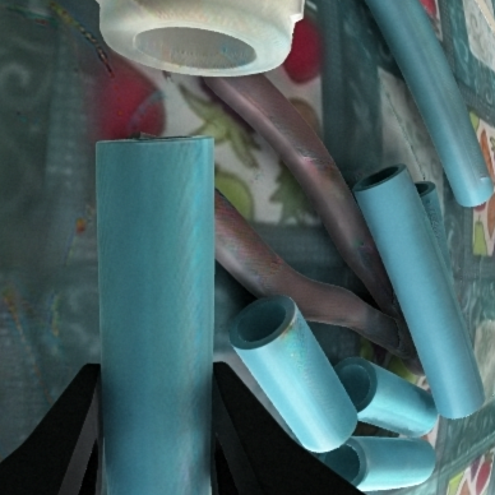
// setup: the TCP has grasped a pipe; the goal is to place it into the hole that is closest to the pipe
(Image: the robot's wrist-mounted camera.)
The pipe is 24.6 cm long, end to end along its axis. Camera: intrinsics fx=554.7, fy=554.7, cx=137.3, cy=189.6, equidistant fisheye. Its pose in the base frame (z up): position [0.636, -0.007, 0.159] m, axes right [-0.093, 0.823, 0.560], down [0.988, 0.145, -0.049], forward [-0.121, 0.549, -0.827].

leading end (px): (154, 135)
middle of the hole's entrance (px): (194, 50)
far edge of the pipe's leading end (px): (154, 136)
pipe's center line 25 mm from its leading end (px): (156, 274)
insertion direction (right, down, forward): [0.12, -0.99, 0.08]
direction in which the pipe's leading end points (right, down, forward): [-0.01, -1.00, -0.08]
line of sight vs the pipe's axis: 89 degrees
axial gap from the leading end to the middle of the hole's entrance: 16.5 mm
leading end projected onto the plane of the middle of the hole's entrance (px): (165, 47)
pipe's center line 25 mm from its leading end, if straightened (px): (137, 276)
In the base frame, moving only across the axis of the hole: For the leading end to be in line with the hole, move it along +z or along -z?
+z
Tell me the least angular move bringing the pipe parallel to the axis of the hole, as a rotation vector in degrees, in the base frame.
[-1, -3, -12]
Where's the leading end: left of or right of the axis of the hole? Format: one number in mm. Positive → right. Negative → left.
-5.4
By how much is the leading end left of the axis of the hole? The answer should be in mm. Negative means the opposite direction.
5.4
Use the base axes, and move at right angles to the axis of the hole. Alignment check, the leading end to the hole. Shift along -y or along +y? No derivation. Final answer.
+y
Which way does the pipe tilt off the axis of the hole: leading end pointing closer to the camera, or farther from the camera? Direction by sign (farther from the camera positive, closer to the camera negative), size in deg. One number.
-10
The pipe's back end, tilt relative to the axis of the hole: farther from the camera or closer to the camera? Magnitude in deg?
10 degrees farther
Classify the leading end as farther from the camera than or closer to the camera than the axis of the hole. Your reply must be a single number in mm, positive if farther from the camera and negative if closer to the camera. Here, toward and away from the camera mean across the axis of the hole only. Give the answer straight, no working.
0.2
